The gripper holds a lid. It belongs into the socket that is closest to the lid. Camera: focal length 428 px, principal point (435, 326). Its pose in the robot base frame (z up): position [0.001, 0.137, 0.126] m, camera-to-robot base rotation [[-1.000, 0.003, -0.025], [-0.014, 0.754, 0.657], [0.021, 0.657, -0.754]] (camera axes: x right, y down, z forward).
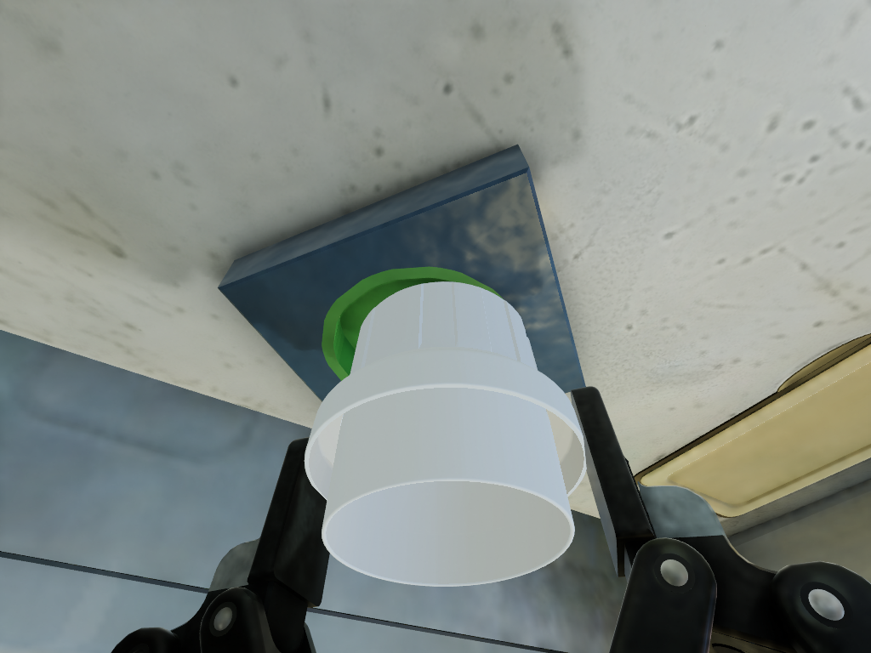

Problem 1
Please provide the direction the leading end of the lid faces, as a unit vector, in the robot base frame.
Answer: [-0.01, 0.00, -1.00]
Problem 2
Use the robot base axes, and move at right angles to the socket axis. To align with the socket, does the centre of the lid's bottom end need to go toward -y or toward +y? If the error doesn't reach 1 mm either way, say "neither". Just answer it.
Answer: +y
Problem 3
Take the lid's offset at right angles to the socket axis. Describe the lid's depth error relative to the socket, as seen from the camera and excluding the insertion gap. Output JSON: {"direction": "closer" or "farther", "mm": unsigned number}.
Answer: {"direction": "closer", "mm": 3.3}
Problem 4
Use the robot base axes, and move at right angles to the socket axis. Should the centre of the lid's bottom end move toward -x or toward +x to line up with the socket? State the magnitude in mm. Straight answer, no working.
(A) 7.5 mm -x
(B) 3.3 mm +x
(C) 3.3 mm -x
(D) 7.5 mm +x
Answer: D
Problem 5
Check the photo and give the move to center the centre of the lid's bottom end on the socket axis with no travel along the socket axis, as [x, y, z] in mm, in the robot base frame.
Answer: [7.5, 3.4, 0.0]
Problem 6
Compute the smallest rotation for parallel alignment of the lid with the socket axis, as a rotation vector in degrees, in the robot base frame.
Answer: [0, -1, 0]
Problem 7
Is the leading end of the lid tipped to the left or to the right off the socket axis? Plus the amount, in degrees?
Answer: right, 1 deg
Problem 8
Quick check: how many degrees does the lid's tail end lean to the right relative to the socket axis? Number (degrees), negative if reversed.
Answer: -1
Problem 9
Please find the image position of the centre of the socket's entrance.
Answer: (421, 349)
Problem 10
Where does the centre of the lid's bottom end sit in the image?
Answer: (442, 348)
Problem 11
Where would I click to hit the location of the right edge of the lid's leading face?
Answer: (526, 347)
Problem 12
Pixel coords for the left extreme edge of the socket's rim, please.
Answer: (334, 351)
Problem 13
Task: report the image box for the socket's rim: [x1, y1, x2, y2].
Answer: [333, 277, 507, 403]
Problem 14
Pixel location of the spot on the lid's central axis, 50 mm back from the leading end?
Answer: (446, 483)
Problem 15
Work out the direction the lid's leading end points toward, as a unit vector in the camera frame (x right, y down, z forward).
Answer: [-0.01, -0.66, 0.75]
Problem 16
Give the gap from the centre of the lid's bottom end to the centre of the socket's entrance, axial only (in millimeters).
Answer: 3.1 mm
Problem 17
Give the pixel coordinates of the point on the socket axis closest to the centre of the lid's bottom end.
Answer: (421, 355)
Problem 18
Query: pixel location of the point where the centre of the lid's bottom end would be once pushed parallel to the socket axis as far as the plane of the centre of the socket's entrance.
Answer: (442, 342)
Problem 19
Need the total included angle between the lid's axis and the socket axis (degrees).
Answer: 1 deg
